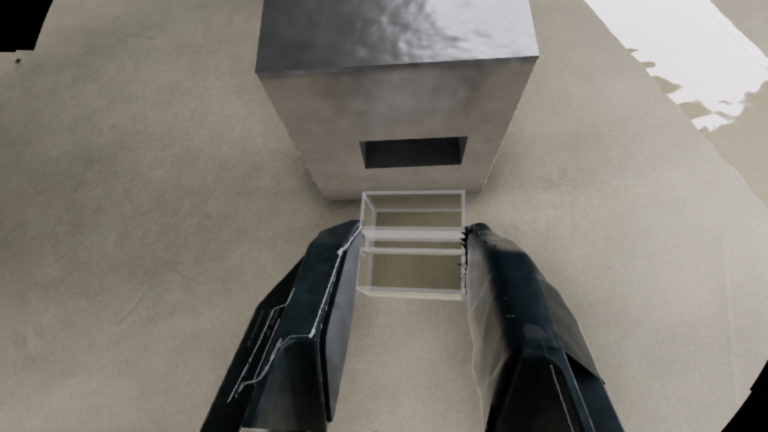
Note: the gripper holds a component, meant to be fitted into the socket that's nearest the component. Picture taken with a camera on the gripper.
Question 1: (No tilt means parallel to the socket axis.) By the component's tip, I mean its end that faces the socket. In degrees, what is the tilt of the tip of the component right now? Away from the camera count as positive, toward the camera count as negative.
-2°

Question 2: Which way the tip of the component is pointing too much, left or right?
It points too much to the right.

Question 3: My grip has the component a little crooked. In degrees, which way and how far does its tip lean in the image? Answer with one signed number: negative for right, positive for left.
-5°

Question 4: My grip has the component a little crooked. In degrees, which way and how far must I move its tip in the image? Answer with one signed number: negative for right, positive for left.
5°

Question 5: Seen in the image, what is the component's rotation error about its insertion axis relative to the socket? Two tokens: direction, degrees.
anticlockwise 7

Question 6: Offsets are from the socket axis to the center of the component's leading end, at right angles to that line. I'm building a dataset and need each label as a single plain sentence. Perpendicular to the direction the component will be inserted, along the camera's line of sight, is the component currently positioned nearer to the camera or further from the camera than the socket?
It is positioned further from the camera.

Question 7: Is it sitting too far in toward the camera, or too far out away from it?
Too far out away from it

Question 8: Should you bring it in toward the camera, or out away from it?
In toward the camera
